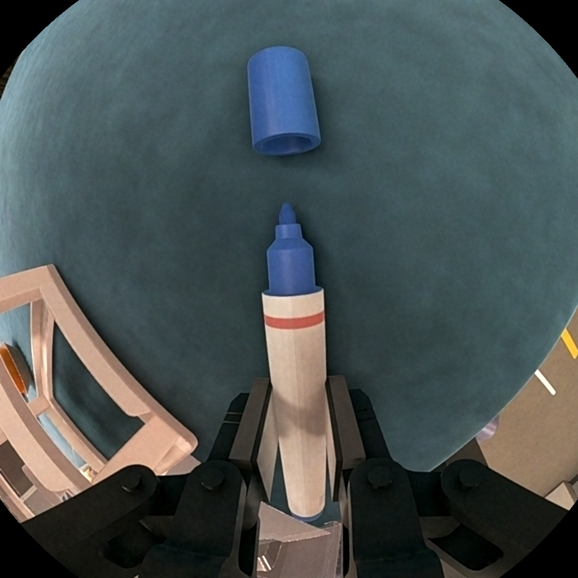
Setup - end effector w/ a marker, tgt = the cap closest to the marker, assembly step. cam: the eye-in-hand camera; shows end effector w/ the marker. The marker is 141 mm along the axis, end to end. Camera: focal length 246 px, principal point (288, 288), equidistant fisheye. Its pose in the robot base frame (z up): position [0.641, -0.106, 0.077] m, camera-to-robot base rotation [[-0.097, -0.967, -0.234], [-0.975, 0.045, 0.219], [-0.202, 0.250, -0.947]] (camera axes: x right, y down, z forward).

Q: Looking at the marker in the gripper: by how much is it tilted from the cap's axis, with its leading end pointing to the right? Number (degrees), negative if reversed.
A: 1
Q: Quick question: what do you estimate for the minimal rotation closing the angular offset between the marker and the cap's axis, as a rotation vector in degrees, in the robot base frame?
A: [0, -5, 1]
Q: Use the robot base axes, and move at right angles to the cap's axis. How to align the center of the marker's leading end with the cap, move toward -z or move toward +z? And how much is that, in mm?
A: +z, 3 mm
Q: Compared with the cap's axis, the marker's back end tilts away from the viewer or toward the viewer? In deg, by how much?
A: toward, 4°
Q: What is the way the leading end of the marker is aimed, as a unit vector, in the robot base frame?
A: [1.00, -0.01, -0.08]
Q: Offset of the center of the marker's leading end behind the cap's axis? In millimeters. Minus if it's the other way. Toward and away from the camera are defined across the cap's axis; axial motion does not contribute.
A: 4
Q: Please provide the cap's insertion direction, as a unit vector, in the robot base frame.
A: [1.00, 0.00, 0.00]
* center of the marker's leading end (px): (286, 203)
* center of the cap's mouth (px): (286, 145)
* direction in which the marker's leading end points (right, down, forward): [-0.07, -0.98, -0.16]
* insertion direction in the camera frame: [-0.10, -0.97, -0.24]
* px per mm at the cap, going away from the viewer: 1.1
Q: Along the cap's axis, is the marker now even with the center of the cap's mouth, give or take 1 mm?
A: no
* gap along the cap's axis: 16 mm
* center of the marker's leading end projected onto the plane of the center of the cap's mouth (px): (280, 150)
